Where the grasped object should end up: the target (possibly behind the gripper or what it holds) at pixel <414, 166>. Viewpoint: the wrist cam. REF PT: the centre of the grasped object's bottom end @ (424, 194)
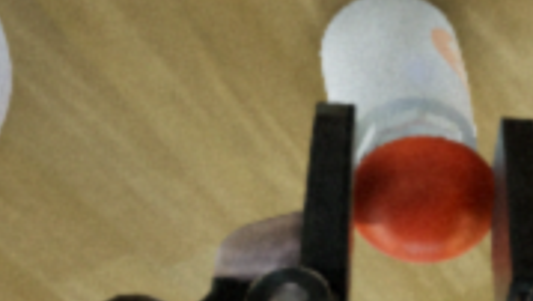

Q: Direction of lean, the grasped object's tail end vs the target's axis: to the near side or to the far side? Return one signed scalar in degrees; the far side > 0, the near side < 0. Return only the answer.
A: 0
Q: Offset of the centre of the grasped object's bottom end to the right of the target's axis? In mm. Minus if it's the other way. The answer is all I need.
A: 0.8
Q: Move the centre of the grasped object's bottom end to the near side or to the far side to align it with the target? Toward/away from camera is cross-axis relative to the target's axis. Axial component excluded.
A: far side
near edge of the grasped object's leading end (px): (411, 134)
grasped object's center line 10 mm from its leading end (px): (425, 227)
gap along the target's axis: 11.9 mm
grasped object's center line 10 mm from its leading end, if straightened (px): (431, 226)
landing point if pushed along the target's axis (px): (417, 159)
